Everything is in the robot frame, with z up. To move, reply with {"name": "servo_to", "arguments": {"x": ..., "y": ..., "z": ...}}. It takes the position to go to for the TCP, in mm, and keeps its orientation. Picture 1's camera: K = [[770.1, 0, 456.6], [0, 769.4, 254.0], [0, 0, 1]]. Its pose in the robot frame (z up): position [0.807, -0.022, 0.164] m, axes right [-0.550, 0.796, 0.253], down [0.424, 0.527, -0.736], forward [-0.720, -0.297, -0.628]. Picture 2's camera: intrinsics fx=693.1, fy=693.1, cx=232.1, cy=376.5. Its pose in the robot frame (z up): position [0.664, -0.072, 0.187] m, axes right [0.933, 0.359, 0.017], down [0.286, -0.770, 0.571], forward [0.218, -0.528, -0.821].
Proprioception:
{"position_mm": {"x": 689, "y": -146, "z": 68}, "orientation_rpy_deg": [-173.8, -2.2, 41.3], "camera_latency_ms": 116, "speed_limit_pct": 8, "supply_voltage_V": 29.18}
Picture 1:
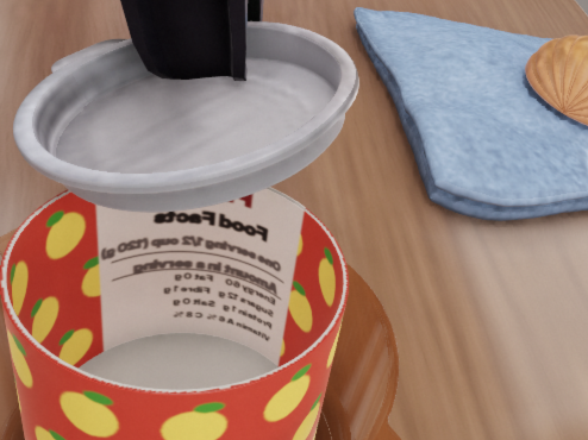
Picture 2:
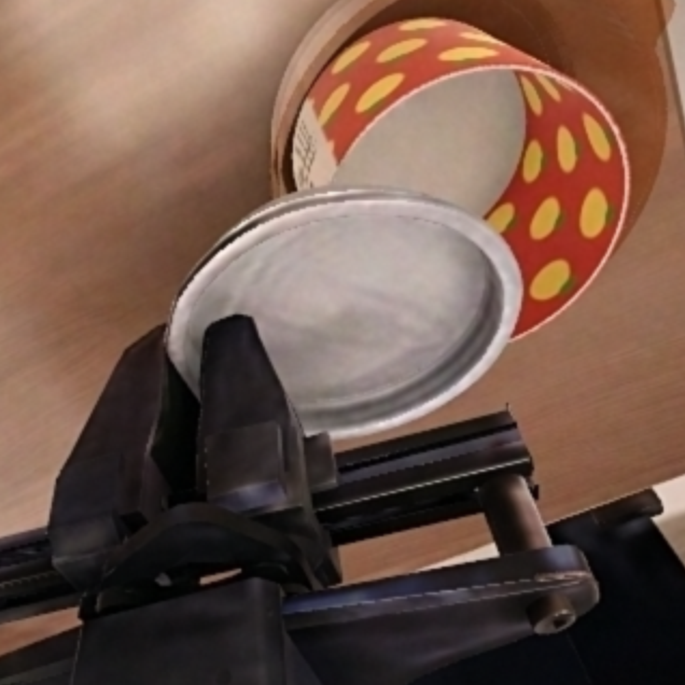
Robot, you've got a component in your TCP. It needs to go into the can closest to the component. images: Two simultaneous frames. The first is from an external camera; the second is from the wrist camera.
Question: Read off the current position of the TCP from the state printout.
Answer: {"x": 689, "y": -146, "z": 68}
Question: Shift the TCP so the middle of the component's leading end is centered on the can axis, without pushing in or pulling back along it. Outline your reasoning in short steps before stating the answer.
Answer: Now at {"x": 689, "y": -146, "z": 68}
Move by {"x": 22, "y": 21, "z": 0}
x: 689 + 22 = 711
y: -146 + 21 = -125
z: 68 + 0 = 68
=> {"name": "servo_to", "arguments": {"x": 711, "y": -125, "z": 68}}
